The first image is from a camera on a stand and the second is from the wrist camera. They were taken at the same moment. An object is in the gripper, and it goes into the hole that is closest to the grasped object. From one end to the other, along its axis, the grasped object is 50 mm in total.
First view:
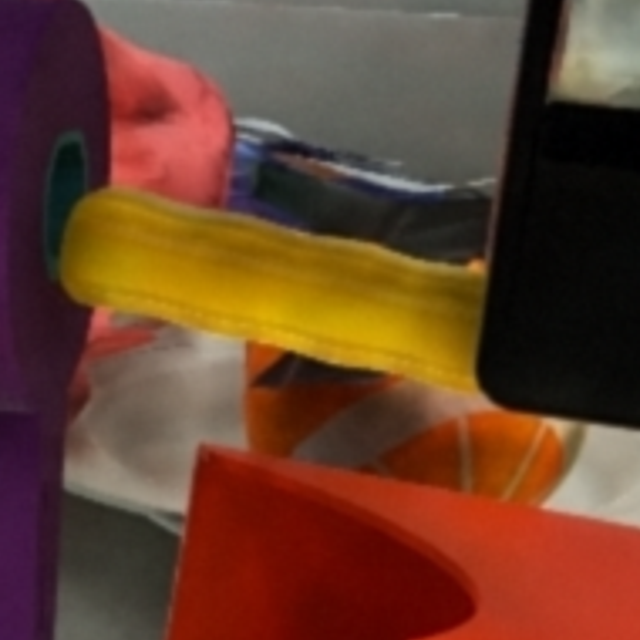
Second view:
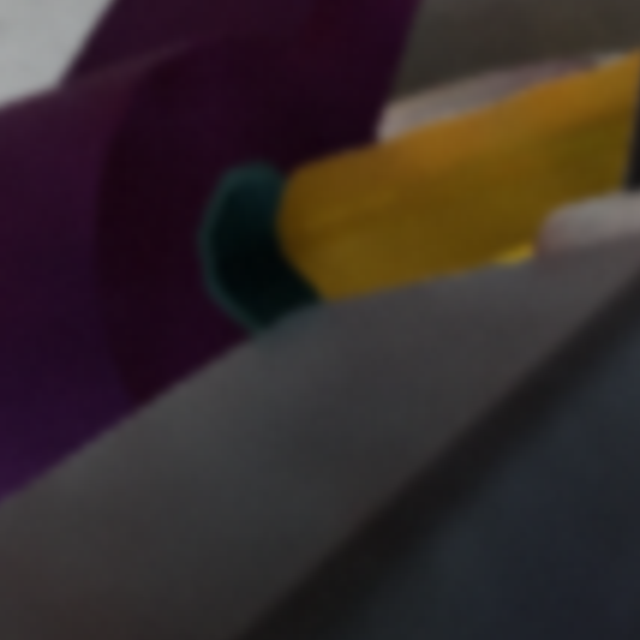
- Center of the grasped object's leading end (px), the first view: [75, 236]
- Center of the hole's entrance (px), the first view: [66, 203]
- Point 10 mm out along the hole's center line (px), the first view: [171, 211]
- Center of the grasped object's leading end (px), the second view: [309, 241]
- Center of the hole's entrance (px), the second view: [270, 256]
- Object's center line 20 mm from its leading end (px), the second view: [504, 177]
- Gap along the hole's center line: 1 mm
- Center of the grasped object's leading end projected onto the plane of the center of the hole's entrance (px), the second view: [297, 244]
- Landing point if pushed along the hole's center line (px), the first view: [59, 235]
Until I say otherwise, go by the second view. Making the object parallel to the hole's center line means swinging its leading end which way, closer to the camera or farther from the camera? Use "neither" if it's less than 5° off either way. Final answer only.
Farther
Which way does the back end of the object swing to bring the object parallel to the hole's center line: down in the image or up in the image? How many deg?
3.8° down
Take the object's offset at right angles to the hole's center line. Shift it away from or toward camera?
Toward
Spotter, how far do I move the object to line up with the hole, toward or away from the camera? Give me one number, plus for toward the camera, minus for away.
+4 mm
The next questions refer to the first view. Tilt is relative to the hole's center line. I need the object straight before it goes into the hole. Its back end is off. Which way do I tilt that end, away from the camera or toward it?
Away from the camera.
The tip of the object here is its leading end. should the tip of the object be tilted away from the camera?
no
